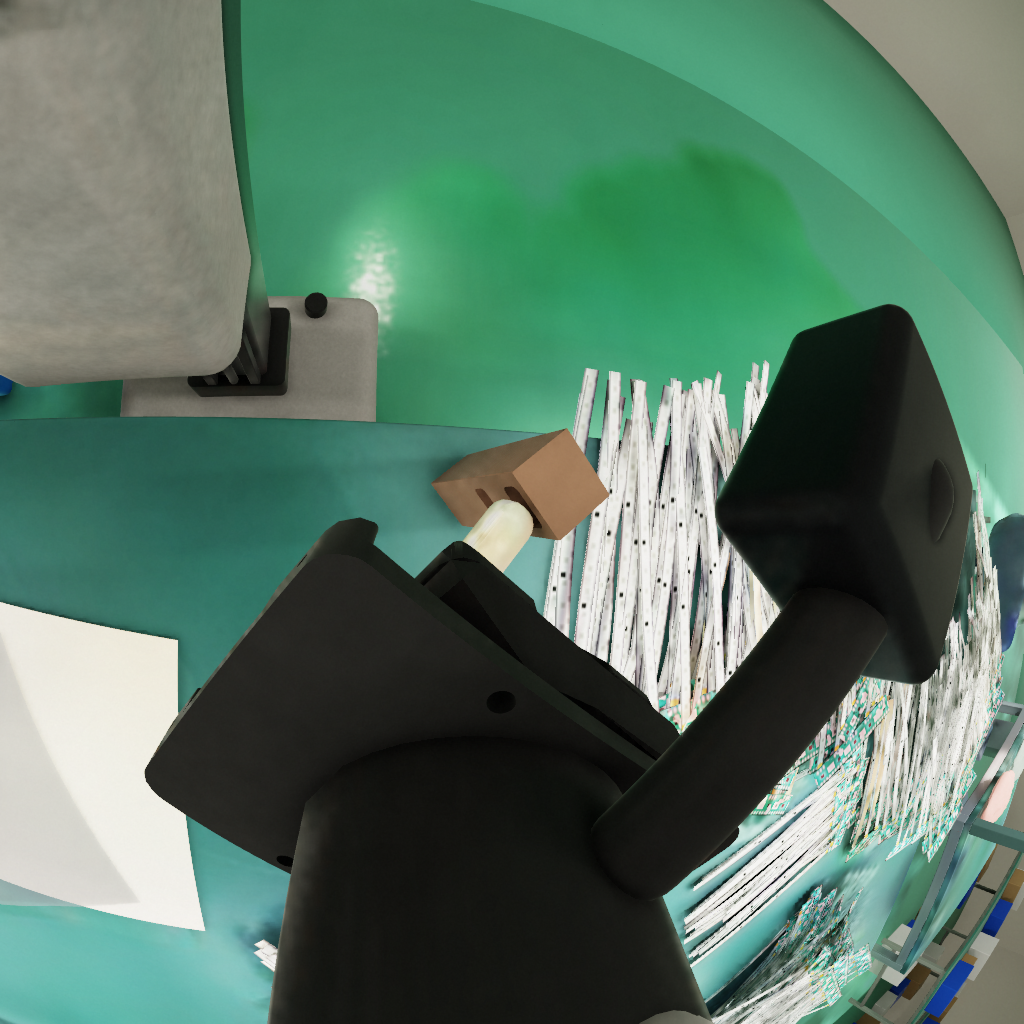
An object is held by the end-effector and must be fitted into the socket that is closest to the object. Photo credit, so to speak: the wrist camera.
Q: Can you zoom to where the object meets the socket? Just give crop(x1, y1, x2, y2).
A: crop(440, 460, 580, 600)
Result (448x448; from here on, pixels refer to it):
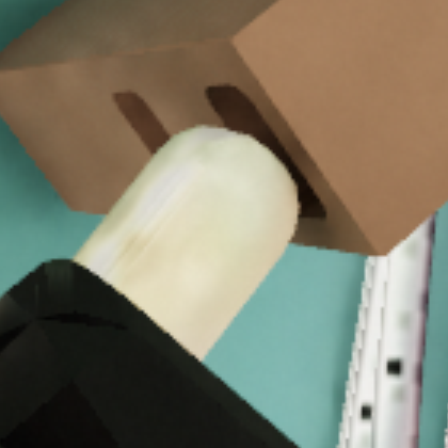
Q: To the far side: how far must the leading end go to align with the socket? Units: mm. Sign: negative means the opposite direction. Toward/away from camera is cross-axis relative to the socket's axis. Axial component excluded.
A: +4.9
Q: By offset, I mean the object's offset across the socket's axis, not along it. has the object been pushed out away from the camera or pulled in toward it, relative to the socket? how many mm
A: pulled in toward the camera, 4.9 mm
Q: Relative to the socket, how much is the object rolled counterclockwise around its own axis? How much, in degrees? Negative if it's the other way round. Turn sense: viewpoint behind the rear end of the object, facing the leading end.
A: -15.4
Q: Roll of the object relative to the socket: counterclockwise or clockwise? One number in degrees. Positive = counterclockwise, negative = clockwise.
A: -15.4
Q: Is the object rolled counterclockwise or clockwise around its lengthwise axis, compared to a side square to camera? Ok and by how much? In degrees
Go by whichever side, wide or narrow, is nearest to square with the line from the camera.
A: clockwise, 34.6°
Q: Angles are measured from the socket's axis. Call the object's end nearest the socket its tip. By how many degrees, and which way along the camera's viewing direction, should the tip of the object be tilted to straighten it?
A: 3.1° away from the camera
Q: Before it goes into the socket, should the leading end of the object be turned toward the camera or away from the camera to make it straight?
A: away
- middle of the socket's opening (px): (265, 152)
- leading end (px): (260, 152)
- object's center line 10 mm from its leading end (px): (205, 222)
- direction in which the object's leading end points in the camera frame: [0.60, -0.76, 0.24]
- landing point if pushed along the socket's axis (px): (274, 141)
